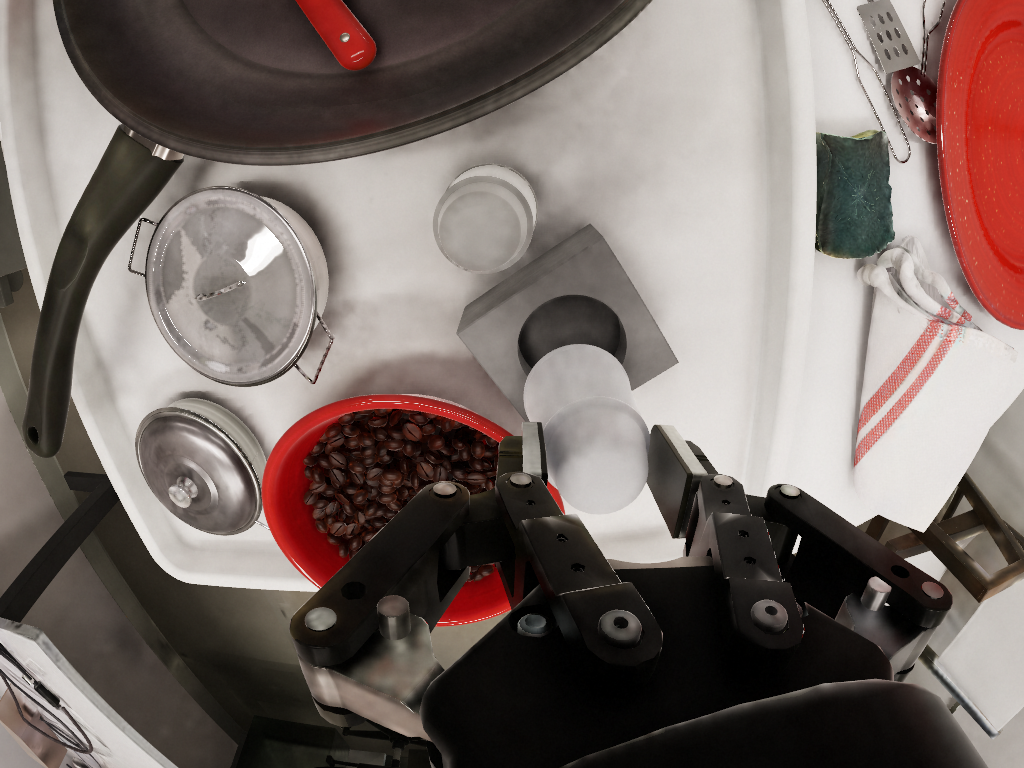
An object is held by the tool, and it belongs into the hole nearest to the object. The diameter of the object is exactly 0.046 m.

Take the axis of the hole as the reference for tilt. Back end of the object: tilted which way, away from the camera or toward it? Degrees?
Toward the camera, 5°
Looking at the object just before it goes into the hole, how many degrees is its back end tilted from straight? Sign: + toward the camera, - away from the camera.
+5°
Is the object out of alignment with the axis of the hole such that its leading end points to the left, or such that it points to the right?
left
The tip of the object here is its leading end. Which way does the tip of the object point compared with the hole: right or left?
Left
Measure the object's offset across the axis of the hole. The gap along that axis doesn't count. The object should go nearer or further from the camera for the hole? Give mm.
Nearer, 16 mm.
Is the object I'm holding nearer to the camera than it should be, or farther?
It's farther than it should be.
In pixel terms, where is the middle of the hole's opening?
(572, 347)
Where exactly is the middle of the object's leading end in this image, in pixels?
(577, 395)
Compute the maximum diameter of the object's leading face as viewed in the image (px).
107
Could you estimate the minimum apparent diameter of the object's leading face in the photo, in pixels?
98
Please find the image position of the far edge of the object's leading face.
(588, 441)
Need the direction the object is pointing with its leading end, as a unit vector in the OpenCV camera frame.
[-0.01, -0.35, 0.94]
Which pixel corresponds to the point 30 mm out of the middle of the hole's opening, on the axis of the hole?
(580, 376)
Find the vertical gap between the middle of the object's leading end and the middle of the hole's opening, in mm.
14
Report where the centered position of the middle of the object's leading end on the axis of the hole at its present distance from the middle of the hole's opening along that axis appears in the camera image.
(575, 360)
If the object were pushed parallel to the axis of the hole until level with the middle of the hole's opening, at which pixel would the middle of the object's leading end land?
(574, 381)
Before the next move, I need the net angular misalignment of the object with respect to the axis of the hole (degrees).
5
